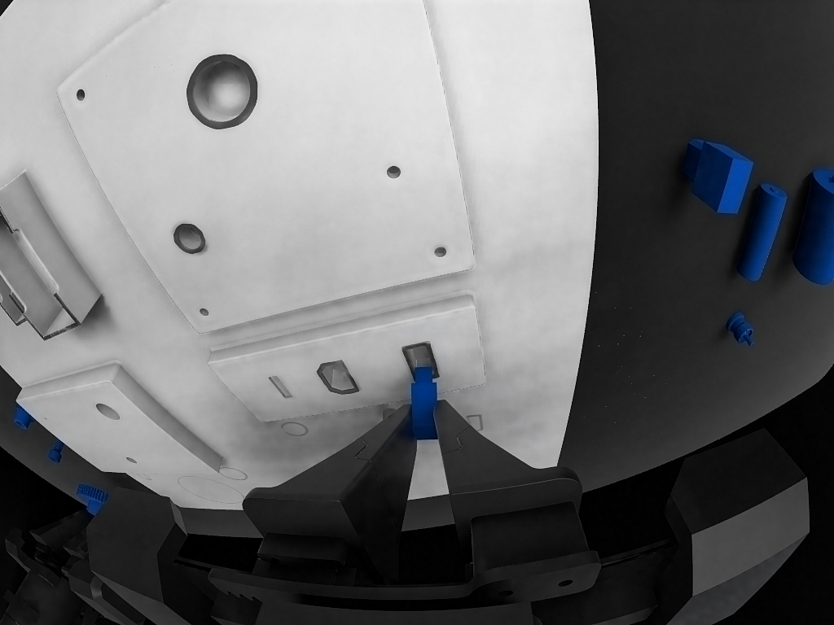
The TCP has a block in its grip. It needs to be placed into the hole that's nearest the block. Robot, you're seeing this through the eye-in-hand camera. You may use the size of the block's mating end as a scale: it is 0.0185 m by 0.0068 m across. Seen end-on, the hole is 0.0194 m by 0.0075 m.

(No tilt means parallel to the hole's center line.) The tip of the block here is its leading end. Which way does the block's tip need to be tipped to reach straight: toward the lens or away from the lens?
Toward the lens, by 4°.

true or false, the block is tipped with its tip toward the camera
false

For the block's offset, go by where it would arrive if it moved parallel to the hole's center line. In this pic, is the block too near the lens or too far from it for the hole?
Too far

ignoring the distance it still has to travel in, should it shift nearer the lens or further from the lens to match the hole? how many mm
nearer the lens, 9.6 mm

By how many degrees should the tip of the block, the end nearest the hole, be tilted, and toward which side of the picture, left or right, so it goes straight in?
4° to the left

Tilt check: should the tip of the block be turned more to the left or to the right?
left

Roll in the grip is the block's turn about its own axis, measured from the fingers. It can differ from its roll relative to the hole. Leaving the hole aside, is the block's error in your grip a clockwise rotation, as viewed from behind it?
Yes

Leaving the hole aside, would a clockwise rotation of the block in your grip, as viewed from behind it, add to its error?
Yes

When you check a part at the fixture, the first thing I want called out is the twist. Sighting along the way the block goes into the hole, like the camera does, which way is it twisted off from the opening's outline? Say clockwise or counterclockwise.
clockwise

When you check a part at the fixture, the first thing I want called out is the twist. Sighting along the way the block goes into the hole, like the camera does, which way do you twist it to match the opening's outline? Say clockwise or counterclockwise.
counterclockwise

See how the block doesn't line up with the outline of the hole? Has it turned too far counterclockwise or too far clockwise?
clockwise
